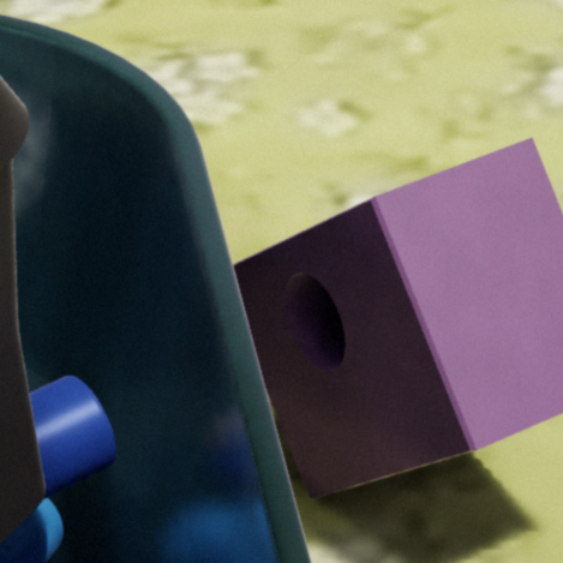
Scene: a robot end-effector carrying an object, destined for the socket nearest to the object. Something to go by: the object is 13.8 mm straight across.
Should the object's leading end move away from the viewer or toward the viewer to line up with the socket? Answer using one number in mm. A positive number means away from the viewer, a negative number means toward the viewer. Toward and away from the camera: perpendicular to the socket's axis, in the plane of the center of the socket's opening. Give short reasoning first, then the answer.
Leading end at [99, 415], socket at [314, 321]
Gap along the axis ≈ 40.0 mm
Pushed straight in, it lands at [335, 322]
Its miss has a component of 18.9 px toward the viewer
Scale that way ≈ 3.43 px/mm
Offset = 18.9 / 3.43 = 5.5 mm
So: 5.5
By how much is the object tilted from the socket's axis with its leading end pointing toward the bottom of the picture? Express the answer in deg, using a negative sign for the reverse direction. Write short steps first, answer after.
Leading end at [99, 415]
10 mm back along its center line: [37, 445]
If it were straight, that would be at [37, 440]
The difference has a component of 5.3 px toward the bottom of the picture
At about 7.36 px/mm, that's 5.3 / 7.36 = 0.7 mm
Its rear end leans asin(0.7 / 10) = 4° that way, so its leading end points toward the top of the picture
So: -4
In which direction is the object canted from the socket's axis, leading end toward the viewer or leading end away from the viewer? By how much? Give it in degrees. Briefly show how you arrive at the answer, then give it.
Leading end at [99, 415]
10 mm back along its center line: [37, 445]
If it were straight, that would be at [37, 440]
The difference has a component of 2.1 px away from the viewer
At about 2.96 px/mm, that's 2.1 / 2.96 = 0.7 mm
Its rear end leans asin(0.7 / 10) = 4° that way, so its leading end points toward the viewer
So: Toward, 4°
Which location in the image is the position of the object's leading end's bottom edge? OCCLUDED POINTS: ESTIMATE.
[119, 457]
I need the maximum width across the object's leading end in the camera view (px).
92 px
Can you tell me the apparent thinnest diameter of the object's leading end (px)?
33 px
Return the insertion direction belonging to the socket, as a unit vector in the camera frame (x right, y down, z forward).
[0.83, -0.33, 0.46]
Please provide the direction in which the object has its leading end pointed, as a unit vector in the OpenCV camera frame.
[0.83, -0.41, 0.39]
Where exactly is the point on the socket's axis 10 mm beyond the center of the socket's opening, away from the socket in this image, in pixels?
[258, 344]
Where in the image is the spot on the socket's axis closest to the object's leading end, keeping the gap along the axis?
[80, 414]
